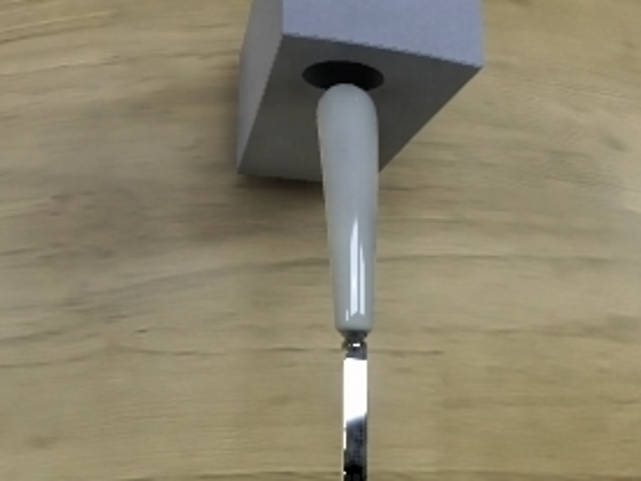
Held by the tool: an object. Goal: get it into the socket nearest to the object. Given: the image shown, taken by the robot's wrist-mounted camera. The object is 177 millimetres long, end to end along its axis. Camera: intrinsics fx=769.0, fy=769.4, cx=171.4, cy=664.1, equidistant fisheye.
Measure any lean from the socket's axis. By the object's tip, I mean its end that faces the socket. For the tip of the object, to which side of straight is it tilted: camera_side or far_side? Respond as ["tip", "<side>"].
["tip", "far_side"]

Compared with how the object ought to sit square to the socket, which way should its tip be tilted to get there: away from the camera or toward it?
Toward it

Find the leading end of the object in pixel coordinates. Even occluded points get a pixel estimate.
(345,87)

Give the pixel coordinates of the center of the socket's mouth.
(343,77)

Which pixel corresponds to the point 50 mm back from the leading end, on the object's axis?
(353,283)

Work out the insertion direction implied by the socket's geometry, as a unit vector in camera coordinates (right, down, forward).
[0.04, -0.95, -0.32]

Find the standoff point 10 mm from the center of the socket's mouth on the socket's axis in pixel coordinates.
(343,113)

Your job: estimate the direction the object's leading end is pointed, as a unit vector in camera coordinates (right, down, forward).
[0.01, -0.98, -0.22]

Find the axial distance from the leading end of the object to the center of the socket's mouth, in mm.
3.5 mm

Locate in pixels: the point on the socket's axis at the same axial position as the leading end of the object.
(343,89)
